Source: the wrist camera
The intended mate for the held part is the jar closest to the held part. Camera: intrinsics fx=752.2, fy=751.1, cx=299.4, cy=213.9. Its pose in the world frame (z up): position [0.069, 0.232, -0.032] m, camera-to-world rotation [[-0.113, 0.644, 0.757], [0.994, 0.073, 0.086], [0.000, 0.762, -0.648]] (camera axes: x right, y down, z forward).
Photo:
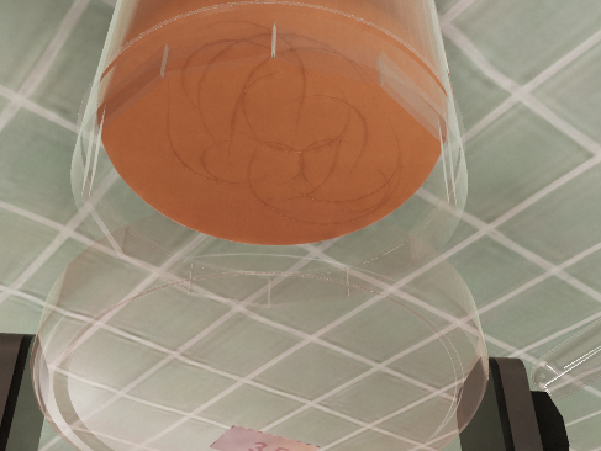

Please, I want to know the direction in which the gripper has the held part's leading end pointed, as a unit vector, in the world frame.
[0.09, -0.02, -1.00]
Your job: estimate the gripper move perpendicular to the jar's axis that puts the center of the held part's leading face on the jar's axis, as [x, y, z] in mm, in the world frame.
[-13.6, -0.4, 0.0]
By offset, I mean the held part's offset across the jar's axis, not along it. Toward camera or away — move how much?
13.6 mm toward the camera.
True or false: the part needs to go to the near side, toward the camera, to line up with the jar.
True
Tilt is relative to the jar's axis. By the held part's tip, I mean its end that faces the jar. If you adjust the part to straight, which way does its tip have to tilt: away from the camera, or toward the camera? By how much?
Toward the camera, 5 degrees
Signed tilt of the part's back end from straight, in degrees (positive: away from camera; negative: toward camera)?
-5°
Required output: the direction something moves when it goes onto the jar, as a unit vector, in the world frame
[0.00, 0.00, -1.00]
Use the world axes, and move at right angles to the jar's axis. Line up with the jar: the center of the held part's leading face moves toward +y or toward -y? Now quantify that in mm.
0.4 mm -y
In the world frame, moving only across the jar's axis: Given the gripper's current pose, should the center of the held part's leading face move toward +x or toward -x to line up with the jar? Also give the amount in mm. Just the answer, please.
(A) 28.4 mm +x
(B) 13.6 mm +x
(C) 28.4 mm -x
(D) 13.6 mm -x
D
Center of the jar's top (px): (269, 205)
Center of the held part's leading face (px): (262, 354)
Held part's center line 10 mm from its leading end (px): (262, 399)
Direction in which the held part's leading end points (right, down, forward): [-0.03, -0.70, 0.71]
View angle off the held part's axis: 55 degrees
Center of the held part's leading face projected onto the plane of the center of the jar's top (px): (266, 246)
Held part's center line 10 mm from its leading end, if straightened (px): (261, 401)
